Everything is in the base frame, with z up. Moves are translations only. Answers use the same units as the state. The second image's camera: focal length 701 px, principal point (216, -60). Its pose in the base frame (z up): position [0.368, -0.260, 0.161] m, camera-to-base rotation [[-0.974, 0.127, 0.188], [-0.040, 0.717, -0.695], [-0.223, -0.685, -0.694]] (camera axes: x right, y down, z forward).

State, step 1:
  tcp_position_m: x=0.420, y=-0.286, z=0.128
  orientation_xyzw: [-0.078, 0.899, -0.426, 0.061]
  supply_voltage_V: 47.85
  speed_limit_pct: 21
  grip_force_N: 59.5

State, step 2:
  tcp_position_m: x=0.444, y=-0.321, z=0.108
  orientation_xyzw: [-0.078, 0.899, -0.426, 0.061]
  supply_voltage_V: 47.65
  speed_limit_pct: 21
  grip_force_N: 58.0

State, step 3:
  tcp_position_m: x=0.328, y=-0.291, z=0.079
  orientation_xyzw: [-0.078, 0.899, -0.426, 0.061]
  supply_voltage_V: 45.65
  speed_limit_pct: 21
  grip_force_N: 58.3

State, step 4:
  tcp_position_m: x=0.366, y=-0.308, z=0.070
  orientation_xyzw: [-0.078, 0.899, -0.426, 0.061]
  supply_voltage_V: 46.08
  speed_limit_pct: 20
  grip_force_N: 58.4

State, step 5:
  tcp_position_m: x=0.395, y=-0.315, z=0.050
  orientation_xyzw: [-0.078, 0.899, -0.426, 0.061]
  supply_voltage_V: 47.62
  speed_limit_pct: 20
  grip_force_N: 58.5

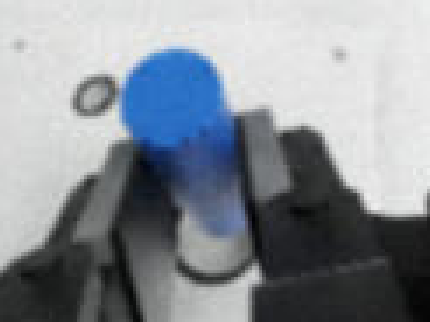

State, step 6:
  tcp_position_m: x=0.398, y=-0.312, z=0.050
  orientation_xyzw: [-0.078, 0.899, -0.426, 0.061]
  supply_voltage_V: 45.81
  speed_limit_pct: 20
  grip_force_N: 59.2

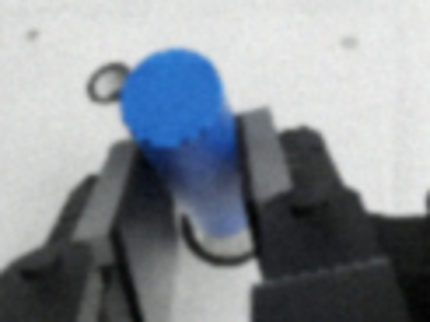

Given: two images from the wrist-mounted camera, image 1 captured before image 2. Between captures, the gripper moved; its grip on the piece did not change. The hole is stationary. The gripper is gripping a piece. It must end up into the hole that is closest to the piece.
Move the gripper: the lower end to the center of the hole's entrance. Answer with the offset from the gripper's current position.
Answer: x=0.000, y=0.000, z=-0.009
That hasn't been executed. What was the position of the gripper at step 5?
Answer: x=0.395, y=-0.315, z=0.050
